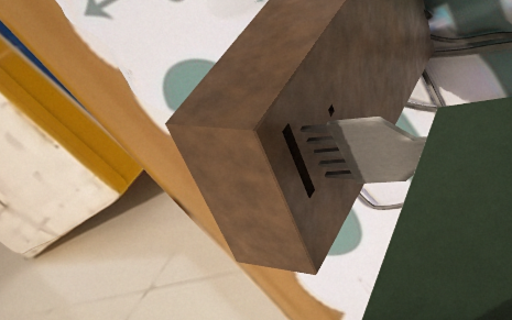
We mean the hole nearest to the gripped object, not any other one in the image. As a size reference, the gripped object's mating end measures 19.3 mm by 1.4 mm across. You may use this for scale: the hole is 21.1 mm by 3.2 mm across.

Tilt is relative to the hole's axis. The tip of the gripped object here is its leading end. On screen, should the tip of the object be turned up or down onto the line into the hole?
up

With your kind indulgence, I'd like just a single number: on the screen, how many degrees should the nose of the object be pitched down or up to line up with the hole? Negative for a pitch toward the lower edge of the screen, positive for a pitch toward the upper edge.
+6°

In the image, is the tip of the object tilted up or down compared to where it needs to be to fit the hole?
down

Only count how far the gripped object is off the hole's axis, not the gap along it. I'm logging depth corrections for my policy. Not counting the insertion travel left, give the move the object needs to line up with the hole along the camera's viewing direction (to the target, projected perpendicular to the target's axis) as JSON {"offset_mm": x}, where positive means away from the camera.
{"offset_mm": -3.2}

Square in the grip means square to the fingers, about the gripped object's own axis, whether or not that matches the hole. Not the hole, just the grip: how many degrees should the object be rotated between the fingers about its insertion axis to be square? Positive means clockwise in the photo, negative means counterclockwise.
3°

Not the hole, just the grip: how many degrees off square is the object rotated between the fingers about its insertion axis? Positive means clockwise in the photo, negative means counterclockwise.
-3°

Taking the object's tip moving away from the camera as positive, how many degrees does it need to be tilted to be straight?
-5°

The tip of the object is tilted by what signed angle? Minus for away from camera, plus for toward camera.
-5°

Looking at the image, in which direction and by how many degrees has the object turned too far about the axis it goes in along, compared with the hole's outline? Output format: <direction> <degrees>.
counterclockwise 3

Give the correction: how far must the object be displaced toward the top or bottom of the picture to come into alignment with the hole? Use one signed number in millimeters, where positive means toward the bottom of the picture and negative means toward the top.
+2.5 mm
